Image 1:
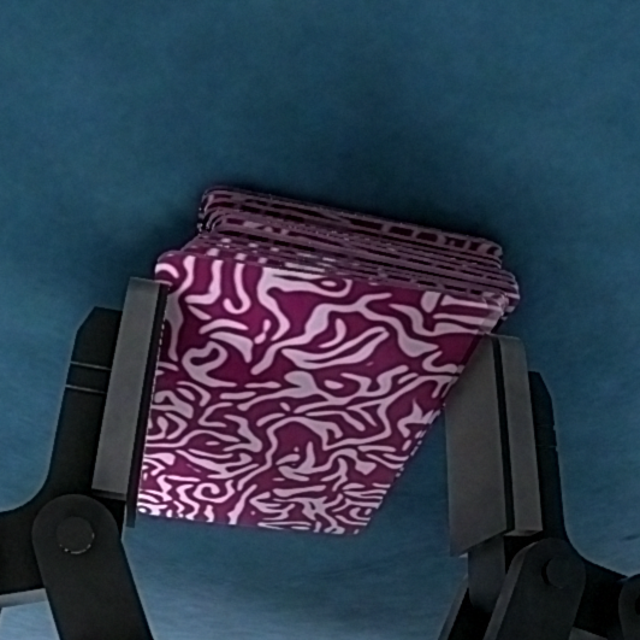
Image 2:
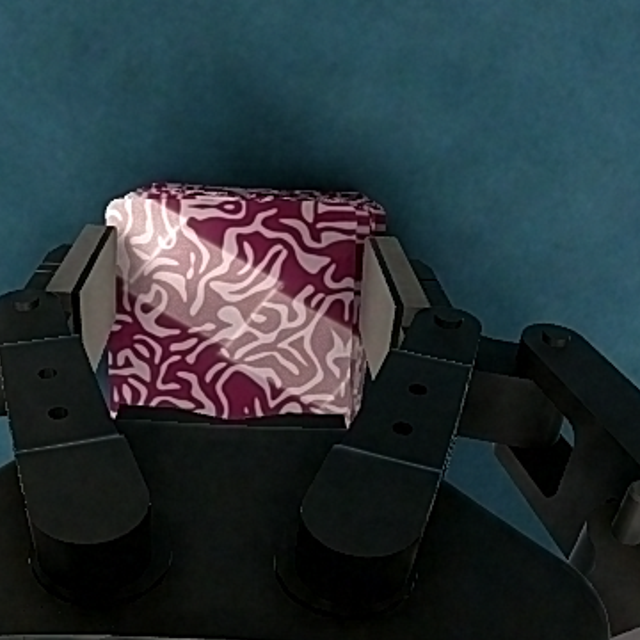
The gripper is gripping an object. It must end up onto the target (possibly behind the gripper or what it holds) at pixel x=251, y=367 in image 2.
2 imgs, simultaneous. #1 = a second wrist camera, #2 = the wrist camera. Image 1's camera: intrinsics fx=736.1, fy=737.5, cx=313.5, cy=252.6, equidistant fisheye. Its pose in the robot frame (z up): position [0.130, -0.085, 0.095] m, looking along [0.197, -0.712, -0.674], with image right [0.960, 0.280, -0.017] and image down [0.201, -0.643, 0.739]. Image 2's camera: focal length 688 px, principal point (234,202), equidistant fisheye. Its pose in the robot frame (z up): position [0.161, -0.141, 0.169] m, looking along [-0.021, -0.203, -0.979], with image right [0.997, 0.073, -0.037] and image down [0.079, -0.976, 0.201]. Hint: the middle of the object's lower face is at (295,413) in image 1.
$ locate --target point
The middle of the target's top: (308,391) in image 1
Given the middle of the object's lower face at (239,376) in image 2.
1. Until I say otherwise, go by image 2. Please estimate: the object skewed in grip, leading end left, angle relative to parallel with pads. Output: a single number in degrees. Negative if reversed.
0
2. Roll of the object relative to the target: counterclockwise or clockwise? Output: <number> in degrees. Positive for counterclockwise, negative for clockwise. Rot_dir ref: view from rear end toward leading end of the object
1
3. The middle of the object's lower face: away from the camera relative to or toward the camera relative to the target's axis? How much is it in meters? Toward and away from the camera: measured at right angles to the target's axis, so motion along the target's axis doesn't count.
toward, 0.0006 m
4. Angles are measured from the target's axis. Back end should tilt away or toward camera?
away
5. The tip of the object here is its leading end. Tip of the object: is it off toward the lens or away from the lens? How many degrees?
Away from the lens, 7°
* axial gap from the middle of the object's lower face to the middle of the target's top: 0.0063 m
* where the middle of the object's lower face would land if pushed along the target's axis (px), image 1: (296,388)
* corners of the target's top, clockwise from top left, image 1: (210,224), (528,292), (366,488), (152,455)
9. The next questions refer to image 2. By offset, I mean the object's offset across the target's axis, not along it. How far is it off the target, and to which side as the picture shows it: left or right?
2.8 mm to the left
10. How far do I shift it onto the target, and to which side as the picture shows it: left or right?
2.8 mm to the right
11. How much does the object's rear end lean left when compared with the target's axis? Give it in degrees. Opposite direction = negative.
-1
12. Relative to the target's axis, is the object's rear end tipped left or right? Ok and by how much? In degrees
right, 1°
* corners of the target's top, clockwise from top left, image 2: (143,186), (389,205), (342,513), (134,497)
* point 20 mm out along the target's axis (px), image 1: (306,476)
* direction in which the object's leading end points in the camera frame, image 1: [-0.02, -0.66, 0.75]
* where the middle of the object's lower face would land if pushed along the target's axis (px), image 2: (240,365)
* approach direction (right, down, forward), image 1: [0.02, -0.74, 0.67]
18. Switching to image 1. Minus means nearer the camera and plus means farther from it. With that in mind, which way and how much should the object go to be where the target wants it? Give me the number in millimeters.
+1.2 mm
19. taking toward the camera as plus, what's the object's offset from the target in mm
+1.2 mm
